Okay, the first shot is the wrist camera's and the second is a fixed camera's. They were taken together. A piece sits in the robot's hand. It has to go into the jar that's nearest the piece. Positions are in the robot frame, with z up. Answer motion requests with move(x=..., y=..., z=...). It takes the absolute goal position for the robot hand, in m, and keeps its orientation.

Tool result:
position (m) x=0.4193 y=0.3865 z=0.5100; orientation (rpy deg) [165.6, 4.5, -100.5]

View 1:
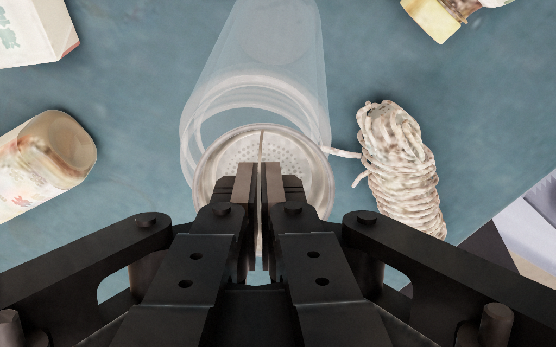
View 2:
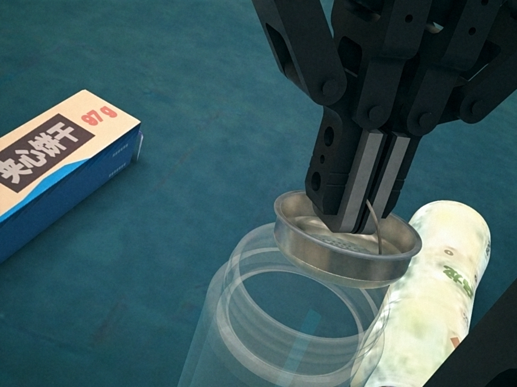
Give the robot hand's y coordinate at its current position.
0.3865
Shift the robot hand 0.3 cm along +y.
move(x=0.4193, y=0.3895, z=0.5100)
